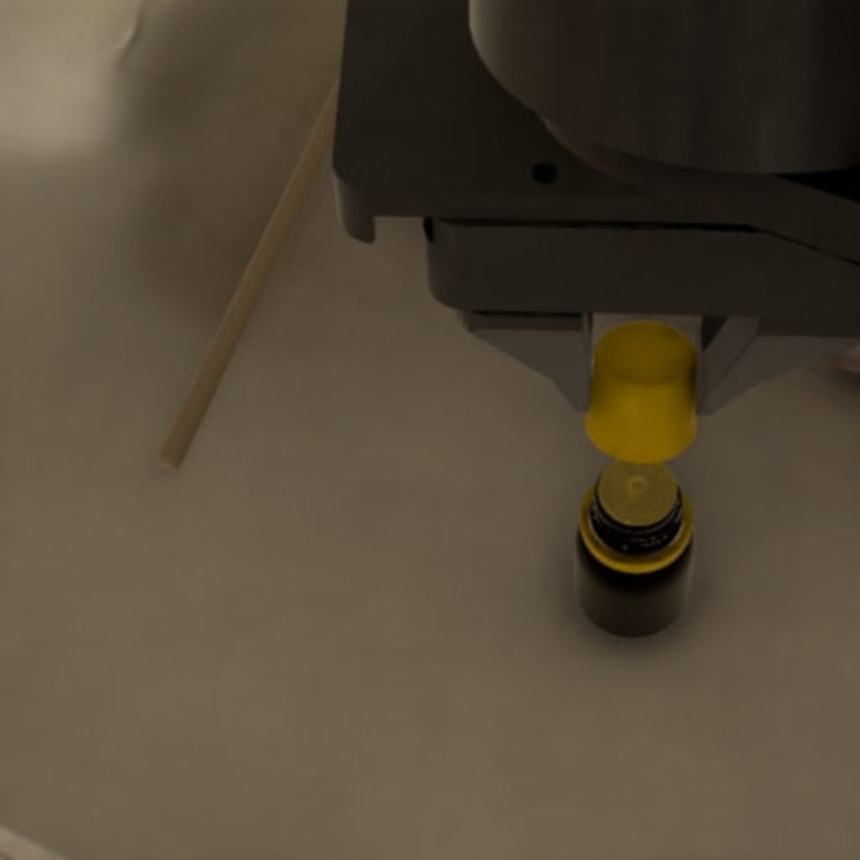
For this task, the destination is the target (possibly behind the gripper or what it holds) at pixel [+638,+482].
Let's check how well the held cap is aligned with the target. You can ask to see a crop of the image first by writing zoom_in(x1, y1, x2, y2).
zoom_in(540, 310, 770, 540)
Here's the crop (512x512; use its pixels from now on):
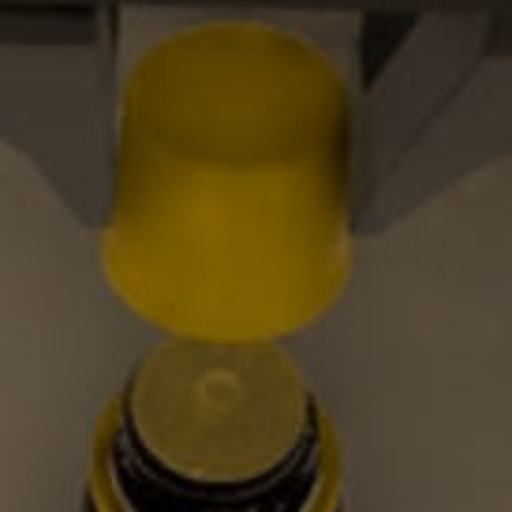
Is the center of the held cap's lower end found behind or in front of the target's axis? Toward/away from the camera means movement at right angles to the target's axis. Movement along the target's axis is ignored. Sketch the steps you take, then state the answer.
Lower end at [225, 251], target at [220, 384]
Gap along the axis ≈ 10.6 mm
Pushed straight on, it lands at [222, 310]
Its miss has a component of 73.2 px away from the viewer
Scale that way ≈ 9.88 px/mm
Offset = 73.2 / 9.88 = 7.4 mm
=> behind
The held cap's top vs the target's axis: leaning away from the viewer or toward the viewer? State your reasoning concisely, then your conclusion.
If it were straight, the held cap would be seen about 30° from end-on
It's seen about 44° from end-on
Its top leans 44 - 30 = 14° away from the viewer, so its lower end points toward the viewer
=> away
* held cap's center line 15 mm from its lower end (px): [235, 128]
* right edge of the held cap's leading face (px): [350, 260]
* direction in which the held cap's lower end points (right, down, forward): [0.02, 0.69, 0.72]
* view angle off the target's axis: 28°
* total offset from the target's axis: 7.4 mm
